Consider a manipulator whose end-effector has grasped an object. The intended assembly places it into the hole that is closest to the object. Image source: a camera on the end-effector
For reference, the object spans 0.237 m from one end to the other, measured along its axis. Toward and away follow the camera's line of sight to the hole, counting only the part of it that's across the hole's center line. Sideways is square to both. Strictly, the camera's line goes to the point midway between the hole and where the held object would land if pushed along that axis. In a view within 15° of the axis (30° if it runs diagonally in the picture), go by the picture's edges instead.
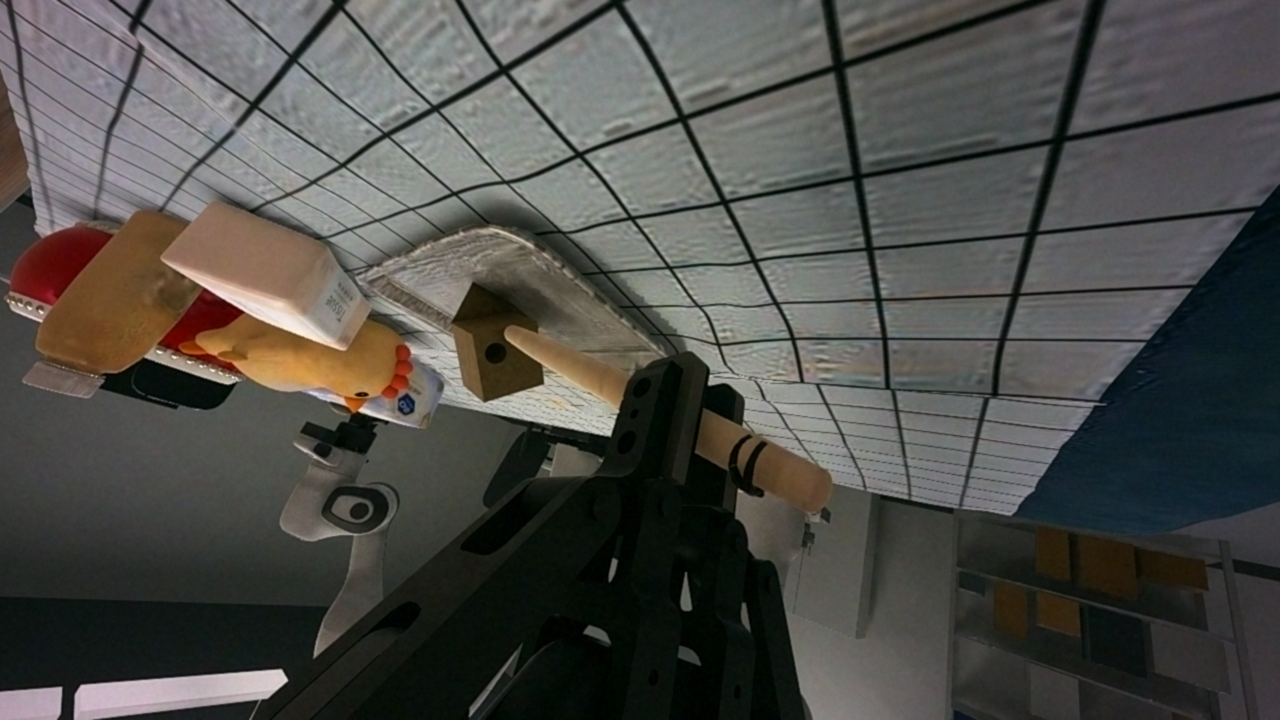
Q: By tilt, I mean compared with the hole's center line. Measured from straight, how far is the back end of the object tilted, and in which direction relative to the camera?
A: 9.4°, toward the camera

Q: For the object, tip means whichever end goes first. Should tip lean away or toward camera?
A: toward

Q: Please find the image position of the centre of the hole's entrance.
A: x=496, y=353

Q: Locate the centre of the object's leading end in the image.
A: x=512, y=333

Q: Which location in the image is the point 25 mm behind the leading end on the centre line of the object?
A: x=523, y=338

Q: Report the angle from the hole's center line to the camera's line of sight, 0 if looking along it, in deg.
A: 25.7

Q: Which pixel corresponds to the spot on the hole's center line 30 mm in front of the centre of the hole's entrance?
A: x=514, y=363

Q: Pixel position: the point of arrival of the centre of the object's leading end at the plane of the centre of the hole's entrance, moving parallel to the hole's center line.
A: x=507, y=330

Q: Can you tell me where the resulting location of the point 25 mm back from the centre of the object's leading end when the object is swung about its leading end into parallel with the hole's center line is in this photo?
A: x=529, y=340

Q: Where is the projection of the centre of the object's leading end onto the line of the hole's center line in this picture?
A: x=501, y=356

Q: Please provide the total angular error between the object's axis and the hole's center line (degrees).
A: 9.5
